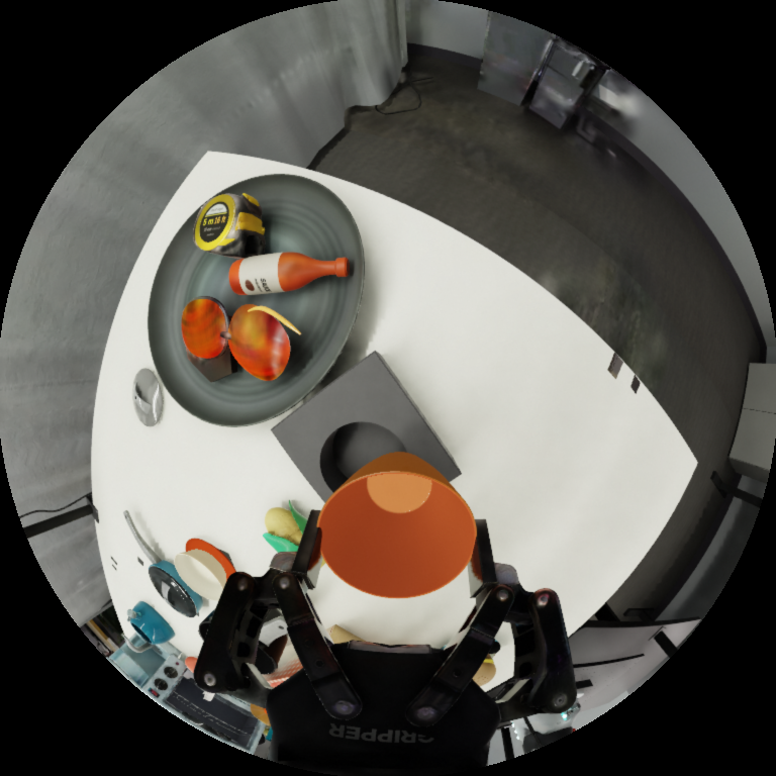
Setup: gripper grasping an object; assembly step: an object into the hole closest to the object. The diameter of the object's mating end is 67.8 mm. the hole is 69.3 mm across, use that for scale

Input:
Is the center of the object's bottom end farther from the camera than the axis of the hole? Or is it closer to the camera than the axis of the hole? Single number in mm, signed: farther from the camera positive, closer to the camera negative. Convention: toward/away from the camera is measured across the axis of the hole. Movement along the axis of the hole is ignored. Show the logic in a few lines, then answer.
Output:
Leading end at (399, 484), hole at (363, 466)
Gap along the axis ≈ 3.1 mm
Pushed straight in, it lands at (399, 482)
Its miss has a component of 7.7 px farther from the camera
Scale that way ≈ 1.21 px/mm
Offset = 7.7 / 1.21 = 6.4 mm
Answer: 6.4
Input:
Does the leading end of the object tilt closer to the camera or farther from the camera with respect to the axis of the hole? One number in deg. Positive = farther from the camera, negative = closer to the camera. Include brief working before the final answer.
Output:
Leading end at (399, 484)
50 mm back along its center line: (397, 516)
If it were straight, that would be at (397, 518)
The difference has a component of 2.2 px closer to the camera
At about 1.45 px/mm, that's 2.2 / 1.45 = 1.5 mm
Its back end leans asin(1.5 / 50) = 2° that way, so its leading end points farther from the camera
Answer: 2
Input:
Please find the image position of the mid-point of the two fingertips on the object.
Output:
(398, 513)
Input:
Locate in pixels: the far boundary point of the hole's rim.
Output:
(356, 505)
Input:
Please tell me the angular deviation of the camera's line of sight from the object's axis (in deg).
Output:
23°
